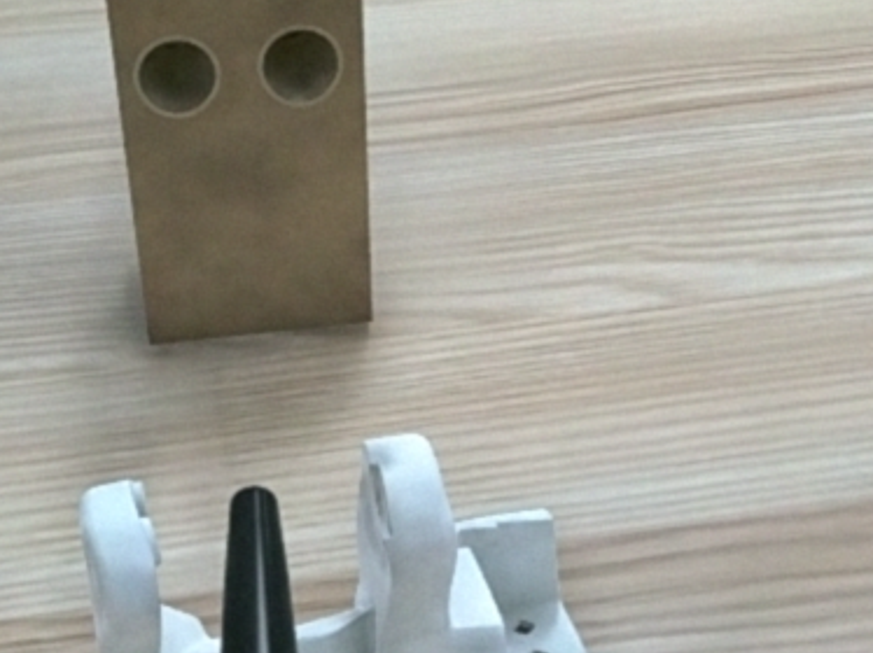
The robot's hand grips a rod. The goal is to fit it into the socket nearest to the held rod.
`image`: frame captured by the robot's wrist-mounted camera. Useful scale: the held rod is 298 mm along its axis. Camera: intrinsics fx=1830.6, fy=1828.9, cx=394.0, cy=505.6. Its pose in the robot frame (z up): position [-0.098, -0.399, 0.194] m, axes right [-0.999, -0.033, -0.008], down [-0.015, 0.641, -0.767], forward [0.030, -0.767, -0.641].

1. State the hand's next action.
Swing the rod's tail end 5° to the right and 6° toward the viewer, pivoting on its leading end. Move the rod 2.0 mm to the left. Then slide it straight in.
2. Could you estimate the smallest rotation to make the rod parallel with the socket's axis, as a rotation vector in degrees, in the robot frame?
[6, 1, 4]
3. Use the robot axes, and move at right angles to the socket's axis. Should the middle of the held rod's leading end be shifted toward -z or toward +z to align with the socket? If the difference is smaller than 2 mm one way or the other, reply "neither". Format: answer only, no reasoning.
neither
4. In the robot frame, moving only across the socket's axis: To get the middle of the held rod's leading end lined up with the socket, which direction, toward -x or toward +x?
+x
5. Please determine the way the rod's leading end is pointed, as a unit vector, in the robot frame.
[0.11, -0.99, 0.11]
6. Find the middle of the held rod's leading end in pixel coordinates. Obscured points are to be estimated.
[253, 496]
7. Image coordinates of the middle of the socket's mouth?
[177, 77]
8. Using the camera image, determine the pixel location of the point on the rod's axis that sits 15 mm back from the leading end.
[256, 572]
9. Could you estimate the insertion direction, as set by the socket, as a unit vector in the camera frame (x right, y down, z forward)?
[-0.16, -0.63, 0.76]
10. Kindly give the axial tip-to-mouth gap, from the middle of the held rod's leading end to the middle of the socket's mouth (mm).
135.4 mm
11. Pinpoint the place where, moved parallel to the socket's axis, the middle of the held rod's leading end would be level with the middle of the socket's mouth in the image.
[187, 76]
